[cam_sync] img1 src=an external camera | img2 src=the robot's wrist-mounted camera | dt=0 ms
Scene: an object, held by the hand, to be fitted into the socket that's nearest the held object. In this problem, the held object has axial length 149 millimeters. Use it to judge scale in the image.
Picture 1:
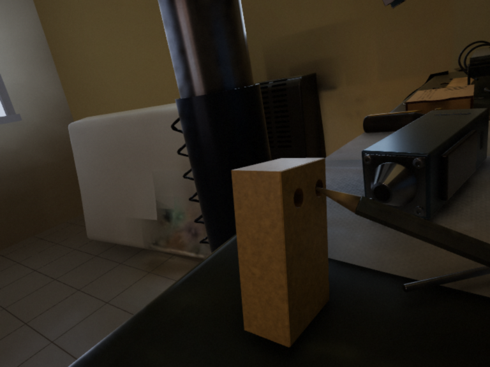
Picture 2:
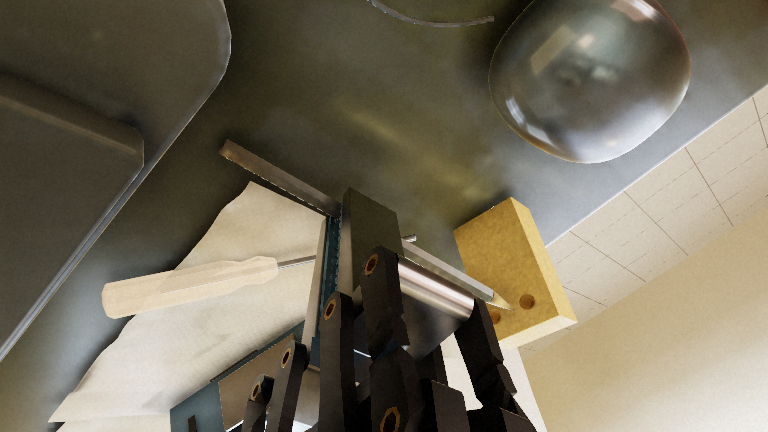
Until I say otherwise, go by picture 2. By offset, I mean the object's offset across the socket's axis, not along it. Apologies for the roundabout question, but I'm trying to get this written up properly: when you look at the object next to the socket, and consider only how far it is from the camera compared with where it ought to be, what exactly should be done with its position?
Move it closer to the camera
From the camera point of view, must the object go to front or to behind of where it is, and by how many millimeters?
To front, 2 mm
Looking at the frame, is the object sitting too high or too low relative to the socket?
Too low
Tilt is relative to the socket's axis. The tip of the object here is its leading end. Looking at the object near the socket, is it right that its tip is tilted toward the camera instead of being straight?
Yes
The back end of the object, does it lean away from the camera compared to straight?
Yes
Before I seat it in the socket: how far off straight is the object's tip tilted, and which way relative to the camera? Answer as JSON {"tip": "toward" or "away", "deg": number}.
{"tip": "toward", "deg": 23}
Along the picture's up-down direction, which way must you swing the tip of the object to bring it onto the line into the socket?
Upward
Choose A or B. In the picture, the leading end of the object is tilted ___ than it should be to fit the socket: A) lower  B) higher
A
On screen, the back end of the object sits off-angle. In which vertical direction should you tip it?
Down
